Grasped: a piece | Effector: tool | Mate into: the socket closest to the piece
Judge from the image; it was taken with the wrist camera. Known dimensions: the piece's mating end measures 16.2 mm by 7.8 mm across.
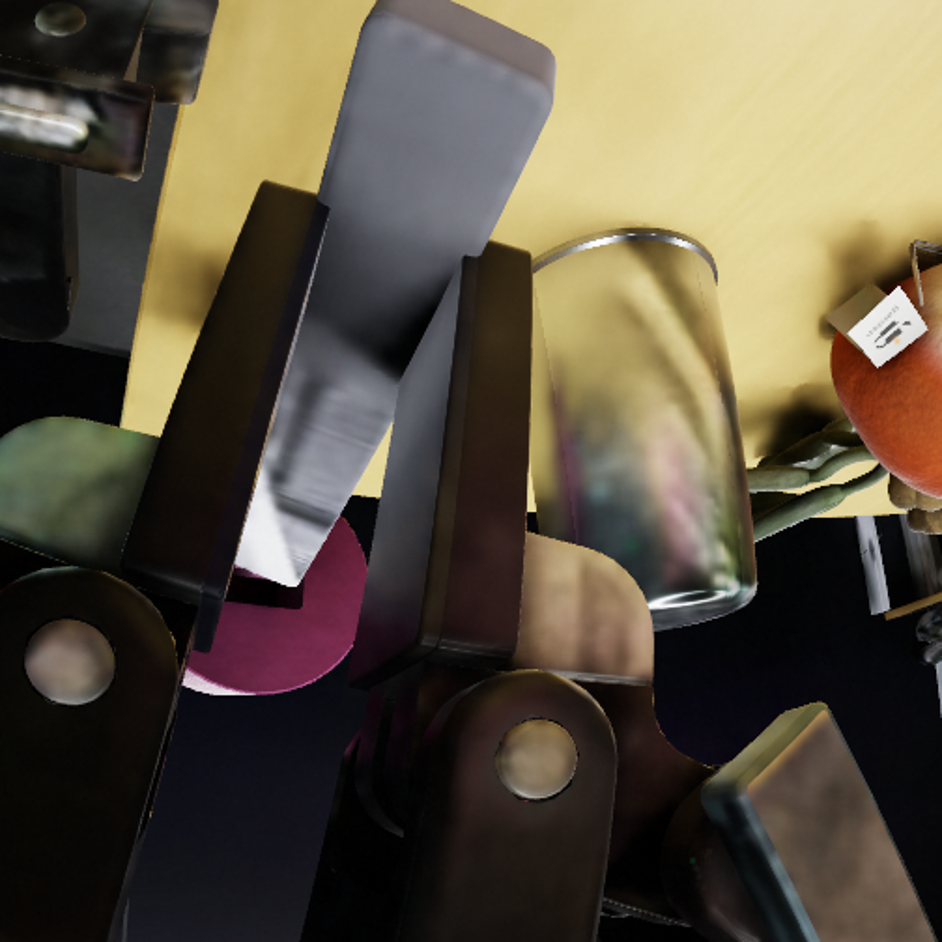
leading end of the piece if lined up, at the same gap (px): (260, 579)
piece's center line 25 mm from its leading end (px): (283, 521)
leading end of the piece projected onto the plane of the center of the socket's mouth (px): (265, 561)

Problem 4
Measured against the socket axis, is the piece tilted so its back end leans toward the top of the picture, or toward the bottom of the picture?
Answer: up

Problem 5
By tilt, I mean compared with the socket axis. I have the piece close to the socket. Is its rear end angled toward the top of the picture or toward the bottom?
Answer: Top
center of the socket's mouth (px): (259, 580)
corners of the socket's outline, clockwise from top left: (216, 549), (305, 561), (302, 610), (211, 599)

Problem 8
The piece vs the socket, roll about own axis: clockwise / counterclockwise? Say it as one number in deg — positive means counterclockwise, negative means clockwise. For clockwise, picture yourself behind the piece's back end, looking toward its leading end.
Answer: -16

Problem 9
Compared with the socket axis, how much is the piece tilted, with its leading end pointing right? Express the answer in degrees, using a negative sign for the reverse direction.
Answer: 5

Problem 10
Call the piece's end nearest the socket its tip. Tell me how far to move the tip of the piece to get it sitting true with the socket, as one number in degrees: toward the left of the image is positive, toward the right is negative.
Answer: 5°
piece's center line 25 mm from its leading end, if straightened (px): (296, 535)

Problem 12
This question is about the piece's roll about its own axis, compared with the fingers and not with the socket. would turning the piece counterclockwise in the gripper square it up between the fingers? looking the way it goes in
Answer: yes

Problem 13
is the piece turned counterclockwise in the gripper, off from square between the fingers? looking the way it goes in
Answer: no
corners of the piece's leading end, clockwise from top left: (238, 531), (307, 557), (295, 590), (225, 563)
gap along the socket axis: 1.0 mm

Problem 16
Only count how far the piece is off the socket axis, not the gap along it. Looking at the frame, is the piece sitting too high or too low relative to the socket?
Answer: Too high
